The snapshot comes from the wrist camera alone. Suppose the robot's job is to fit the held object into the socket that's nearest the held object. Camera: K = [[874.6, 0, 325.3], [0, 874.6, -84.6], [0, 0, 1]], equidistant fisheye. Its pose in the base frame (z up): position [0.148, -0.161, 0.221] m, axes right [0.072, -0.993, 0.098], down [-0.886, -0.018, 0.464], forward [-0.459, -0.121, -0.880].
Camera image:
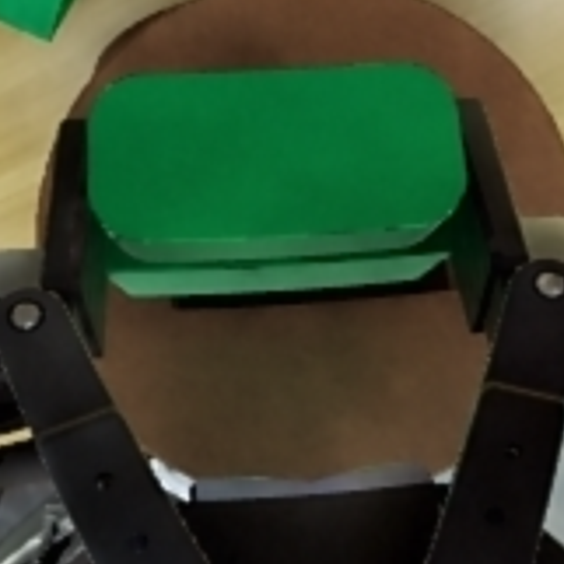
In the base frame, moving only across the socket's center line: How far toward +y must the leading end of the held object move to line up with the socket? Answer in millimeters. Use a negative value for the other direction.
-9.8

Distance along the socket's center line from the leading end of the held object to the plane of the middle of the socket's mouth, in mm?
Unclear when looking along the axis: probably 2 to 23 mm. A side view would settle it.
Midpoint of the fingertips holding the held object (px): [269, 136]

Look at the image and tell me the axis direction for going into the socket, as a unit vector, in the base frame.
[-0.83, -0.06, -0.56]

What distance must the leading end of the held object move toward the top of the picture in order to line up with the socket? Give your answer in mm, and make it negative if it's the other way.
-0.7
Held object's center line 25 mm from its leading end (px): [272, 196]
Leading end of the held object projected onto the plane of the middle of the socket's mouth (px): [269, 225]
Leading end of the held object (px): [269, 221]
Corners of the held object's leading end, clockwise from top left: [125, 159], [402, 145], [419, 279], [128, 296]
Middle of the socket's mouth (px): [313, 229]

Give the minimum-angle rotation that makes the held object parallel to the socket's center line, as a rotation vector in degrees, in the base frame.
[-1, -3, 1]

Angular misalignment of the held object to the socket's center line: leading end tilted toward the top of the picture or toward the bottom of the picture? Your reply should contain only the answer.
Down

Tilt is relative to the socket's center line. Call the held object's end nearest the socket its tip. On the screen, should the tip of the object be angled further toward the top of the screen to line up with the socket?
Yes
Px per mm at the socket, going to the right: 4.4

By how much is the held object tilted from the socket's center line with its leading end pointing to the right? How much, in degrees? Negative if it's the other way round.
-1

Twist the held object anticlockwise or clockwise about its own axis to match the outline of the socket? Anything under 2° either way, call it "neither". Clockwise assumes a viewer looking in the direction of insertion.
neither

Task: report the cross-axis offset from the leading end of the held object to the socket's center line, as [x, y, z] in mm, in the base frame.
[-0.1, -9.8, 1.3]

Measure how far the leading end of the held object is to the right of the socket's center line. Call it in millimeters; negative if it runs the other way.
-9.8
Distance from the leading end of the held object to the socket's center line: 9.9 mm
